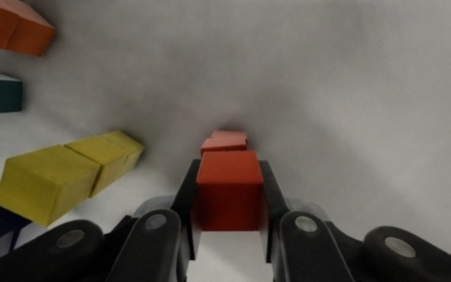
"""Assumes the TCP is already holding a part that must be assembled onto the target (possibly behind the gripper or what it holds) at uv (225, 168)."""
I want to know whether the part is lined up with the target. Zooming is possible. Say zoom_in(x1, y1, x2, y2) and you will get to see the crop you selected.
zoom_in(160, 120, 280, 240)
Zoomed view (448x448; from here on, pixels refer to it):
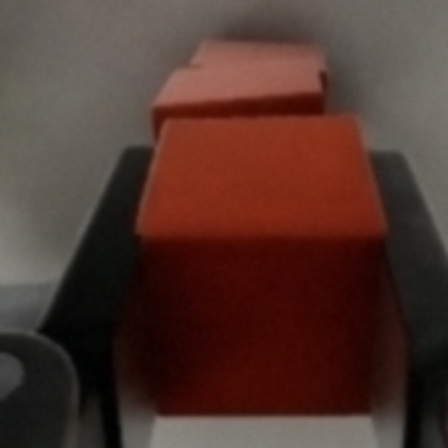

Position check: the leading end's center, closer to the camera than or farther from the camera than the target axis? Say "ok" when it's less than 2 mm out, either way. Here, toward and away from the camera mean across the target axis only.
ok

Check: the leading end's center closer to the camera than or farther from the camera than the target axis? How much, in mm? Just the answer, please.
closer, 0.9 mm

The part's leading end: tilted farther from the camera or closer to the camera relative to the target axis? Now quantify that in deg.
closer, 10°

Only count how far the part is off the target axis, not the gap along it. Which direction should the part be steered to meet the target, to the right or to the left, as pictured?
It should be steered to the left.

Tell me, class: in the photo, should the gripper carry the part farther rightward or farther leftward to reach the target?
It should carry it farther leftward.

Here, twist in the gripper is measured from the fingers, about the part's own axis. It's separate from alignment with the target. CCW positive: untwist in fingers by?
-2°

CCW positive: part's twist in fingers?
+2°

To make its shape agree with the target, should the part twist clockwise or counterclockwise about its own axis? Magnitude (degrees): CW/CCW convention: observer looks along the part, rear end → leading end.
counterclockwise, 4°
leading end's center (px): (263, 197)
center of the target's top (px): (244, 181)
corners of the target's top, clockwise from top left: (148, 106), (324, 91), (337, 253), (170, 265)
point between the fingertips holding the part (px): (263, 210)
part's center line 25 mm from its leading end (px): (262, 329)
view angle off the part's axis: 34°
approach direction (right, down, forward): [0.05, -0.24, 0.97]
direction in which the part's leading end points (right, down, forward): [0.03, -0.41, 0.91]
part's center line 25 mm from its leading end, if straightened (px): (257, 294)
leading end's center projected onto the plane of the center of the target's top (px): (264, 177)
